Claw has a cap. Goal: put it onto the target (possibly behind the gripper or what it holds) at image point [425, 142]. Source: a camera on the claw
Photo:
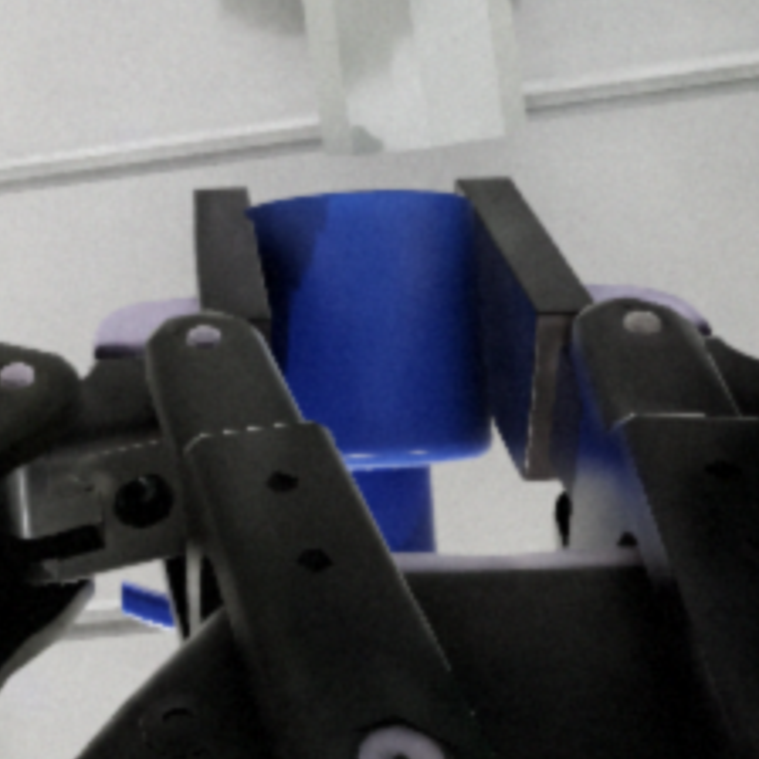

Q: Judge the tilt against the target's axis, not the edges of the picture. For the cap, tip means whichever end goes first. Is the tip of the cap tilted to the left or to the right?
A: The tip is tilted to the right.
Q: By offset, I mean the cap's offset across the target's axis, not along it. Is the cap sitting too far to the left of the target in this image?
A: Yes
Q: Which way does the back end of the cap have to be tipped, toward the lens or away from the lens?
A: Away from the lens
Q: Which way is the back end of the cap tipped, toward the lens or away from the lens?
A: Toward the lens
